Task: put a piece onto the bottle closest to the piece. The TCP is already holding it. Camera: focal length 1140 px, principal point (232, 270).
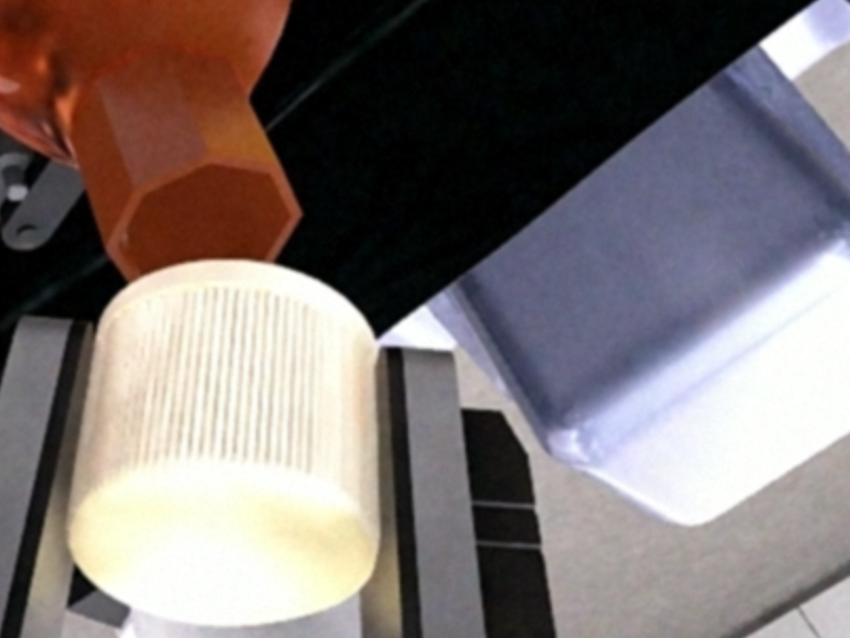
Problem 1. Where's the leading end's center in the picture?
(238, 352)
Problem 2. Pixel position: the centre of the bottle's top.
(206, 232)
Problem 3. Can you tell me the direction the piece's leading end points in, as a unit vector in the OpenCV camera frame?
[0.06, -0.72, 0.69]
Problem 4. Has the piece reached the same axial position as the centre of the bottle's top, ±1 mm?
No
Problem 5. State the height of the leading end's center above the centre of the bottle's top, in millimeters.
18.9
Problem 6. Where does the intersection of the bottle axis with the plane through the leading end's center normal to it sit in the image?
(255, 349)
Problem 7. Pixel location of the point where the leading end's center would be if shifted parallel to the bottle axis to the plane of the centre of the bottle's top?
(190, 234)
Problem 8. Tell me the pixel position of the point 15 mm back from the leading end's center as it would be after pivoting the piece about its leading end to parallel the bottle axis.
(283, 463)
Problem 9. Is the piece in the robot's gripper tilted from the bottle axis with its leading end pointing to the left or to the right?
Right
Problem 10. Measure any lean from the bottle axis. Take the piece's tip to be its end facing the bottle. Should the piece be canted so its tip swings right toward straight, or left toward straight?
Left
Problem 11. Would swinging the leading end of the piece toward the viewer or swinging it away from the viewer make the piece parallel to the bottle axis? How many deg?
7° toward
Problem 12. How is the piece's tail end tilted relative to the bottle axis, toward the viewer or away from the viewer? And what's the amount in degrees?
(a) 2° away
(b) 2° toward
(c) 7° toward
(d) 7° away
c
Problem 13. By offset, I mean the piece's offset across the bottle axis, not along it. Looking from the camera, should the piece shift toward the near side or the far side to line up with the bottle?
Far side
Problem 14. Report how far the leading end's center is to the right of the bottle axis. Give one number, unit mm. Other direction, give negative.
-1.9
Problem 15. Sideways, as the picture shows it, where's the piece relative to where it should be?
Too far left
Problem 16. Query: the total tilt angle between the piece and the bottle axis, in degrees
21
